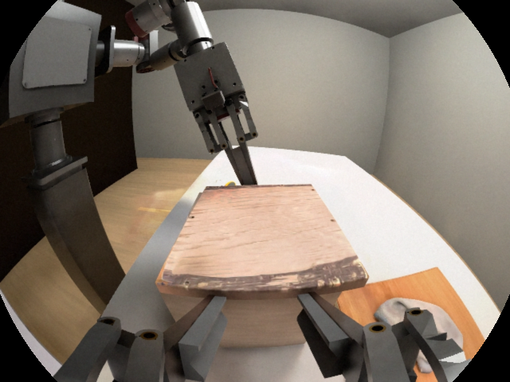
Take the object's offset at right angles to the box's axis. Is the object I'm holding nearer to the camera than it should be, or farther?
It's nearer than it should be.

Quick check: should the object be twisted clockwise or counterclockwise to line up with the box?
counterclockwise

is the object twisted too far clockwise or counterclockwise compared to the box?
clockwise

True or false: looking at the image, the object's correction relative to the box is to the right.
False

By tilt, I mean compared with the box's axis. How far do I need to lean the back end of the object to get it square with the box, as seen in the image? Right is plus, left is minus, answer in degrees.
4.9°

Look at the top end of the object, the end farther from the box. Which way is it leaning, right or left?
Left
